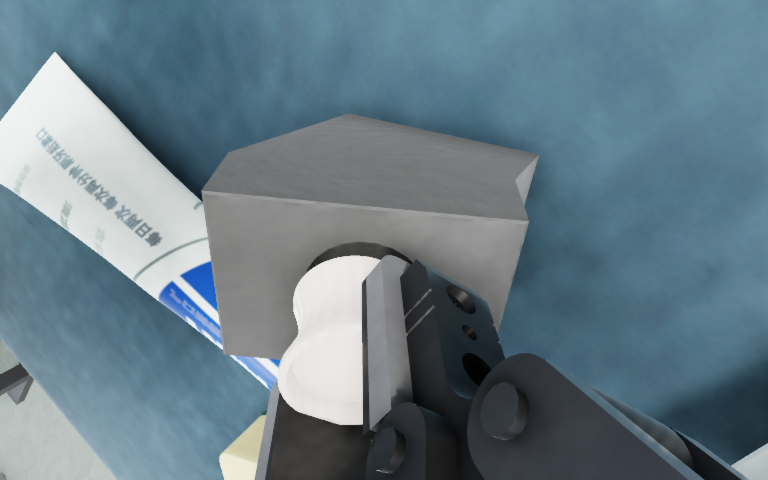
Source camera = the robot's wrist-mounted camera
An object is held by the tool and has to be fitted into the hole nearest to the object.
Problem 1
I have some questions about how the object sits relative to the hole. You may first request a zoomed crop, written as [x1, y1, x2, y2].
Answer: [240, 120, 530, 410]
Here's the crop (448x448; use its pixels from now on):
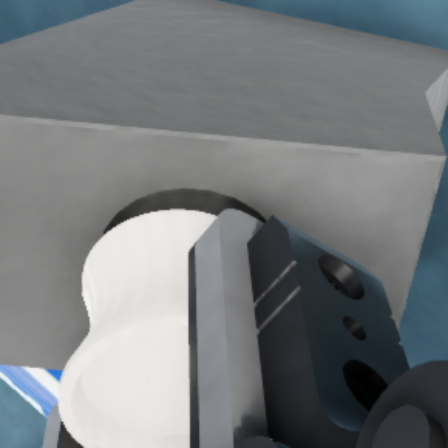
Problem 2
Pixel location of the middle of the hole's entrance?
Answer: (191, 266)
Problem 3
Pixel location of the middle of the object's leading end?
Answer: (173, 278)
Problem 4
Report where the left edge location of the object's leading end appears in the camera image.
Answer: (82, 276)
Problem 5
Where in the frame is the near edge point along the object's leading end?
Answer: (183, 209)
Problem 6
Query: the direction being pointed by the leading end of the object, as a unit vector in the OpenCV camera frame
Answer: [-0.10, -0.61, 0.78]
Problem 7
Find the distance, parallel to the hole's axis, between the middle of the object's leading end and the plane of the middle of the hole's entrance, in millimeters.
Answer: 3.4 mm
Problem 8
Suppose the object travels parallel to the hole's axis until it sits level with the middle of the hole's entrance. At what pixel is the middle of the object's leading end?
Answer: (176, 264)
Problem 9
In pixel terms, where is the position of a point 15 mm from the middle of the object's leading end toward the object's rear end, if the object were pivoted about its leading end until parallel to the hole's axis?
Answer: (162, 353)
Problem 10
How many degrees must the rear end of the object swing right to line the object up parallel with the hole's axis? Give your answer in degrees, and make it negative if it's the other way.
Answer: -8.8
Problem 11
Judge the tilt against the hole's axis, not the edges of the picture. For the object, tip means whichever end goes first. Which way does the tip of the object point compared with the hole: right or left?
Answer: Left
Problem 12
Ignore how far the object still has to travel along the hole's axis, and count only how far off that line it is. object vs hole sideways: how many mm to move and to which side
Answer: 2.4 mm, right
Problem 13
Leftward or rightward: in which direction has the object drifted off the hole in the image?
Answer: Leftward
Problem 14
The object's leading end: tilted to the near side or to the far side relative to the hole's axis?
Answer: near side
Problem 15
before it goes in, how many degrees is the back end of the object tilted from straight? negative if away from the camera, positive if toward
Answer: -2.6°
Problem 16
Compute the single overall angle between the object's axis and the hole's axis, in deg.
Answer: 9.2°
